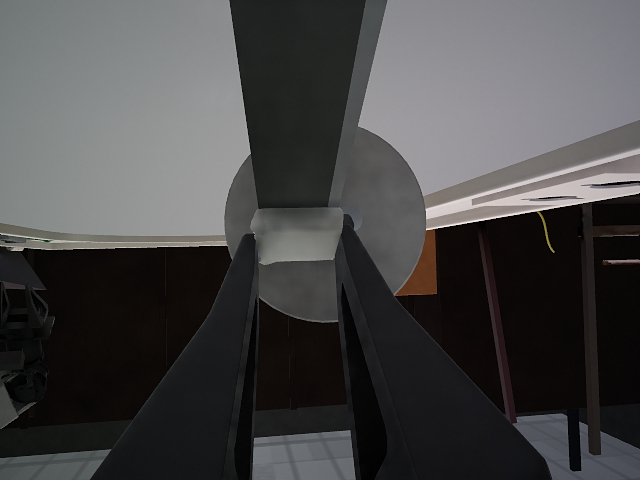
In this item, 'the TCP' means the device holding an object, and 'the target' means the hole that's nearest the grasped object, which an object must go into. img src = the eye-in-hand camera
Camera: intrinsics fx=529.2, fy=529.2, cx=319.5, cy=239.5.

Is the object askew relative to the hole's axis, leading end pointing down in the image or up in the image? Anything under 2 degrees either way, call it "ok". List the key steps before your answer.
Leading end at [297, 254]
50 mm back along its center line: [302, 176]
If it were straight, that would be at [293, 249]
The difference has a component of 74.4 px up in the image
At about 5.25 px/mm, that's 74.4 / 5.25 = 14.2 mm
Its rear end leans asin(14.2 / 50) = 16° that way, so its leading end points down in the image
Answer: Down

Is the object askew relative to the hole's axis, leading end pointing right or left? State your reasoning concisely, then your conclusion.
Leading end at [297, 254]
50 mm back along its center line: [302, 176]
If it were straight, that would be at [293, 249]
The difference has a component of 8.0 px right
At about 5.27 px/mm, that's 8.0 / 5.27 = 1.5 mm
Its rear end leans asin(1.5 / 50) = 2° that way, so its leading end points left
Answer: Left

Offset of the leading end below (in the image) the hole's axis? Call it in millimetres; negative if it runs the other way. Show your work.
Leading end at [297, 254], hole at [325, 220]
Gap along the axis ≈ 33.9 mm
Pushed straight in, it lands at [298, 255]
Its miss has a component of 35.0 px down in the image
Scale that way ≈ 2.88 px/mm
Offset = 35.0 / 2.88 = 12.2 mm
Answer: 12.2

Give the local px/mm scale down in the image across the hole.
2.9

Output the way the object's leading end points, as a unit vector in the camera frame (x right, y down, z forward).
[-0.06, 0.32, 0.94]
